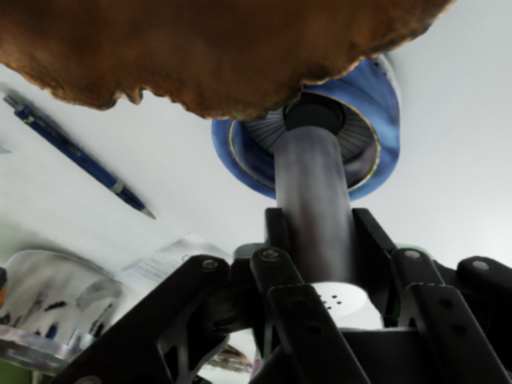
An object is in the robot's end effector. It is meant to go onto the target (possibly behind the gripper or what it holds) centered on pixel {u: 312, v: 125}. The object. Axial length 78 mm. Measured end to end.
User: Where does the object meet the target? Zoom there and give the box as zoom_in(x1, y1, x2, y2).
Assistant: zoom_in(120, 74, 430, 384)
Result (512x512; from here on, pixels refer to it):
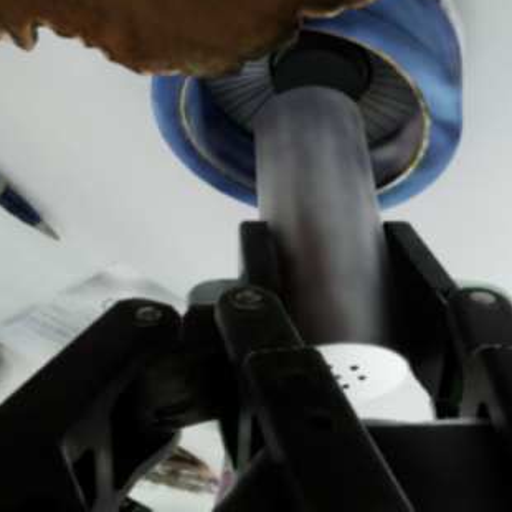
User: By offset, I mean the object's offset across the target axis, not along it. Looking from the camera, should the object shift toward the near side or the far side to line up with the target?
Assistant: Far side
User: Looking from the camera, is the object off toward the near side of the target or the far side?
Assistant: Near side
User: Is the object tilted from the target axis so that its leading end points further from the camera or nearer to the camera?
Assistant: Further
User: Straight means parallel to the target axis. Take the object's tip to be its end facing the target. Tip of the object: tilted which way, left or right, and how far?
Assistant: 12° to the left
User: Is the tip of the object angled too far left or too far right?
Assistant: Too far left
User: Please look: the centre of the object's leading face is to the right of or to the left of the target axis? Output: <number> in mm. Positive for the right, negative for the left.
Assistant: -0.4
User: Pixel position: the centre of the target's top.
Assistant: (317, 84)
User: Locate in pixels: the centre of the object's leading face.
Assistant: (307, 127)
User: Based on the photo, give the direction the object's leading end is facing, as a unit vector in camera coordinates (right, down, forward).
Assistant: [0.00, -0.76, 0.64]
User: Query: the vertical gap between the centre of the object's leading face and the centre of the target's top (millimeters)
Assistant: 20.2 mm
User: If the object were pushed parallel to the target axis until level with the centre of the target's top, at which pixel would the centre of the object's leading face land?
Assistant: (316, 81)
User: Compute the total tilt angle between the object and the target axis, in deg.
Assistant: 13°
